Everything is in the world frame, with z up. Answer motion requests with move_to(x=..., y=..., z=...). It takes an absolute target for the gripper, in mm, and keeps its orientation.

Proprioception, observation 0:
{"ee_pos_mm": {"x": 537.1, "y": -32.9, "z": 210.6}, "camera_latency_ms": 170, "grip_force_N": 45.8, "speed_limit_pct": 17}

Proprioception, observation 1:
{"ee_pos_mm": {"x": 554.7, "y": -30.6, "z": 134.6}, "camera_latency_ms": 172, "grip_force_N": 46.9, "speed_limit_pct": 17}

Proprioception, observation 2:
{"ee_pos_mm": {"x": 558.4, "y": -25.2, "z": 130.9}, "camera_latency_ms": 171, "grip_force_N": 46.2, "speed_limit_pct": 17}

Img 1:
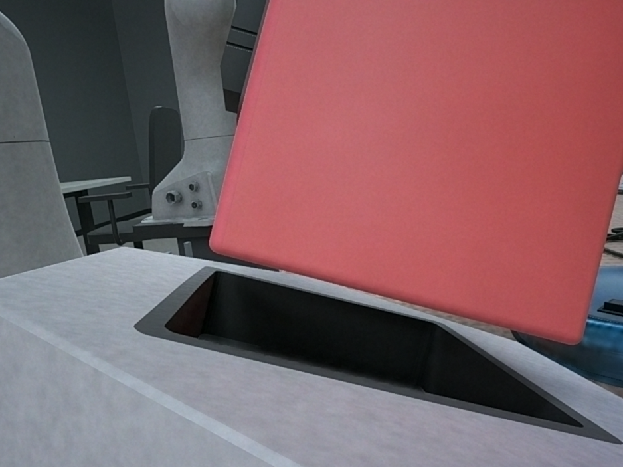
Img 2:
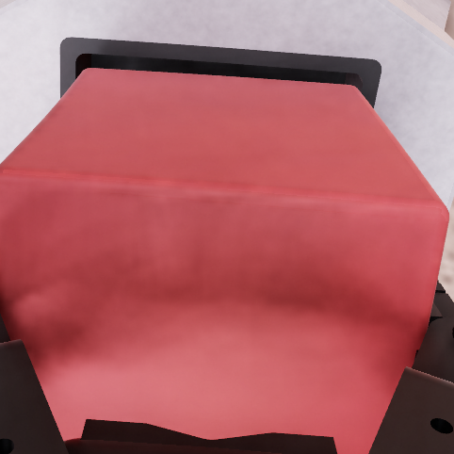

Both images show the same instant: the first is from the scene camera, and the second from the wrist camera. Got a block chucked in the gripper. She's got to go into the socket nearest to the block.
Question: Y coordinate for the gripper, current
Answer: -25.2
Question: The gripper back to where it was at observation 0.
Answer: move_to(x=537.1, y=-32.9, z=210.6)
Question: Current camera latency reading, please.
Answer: 171 ms
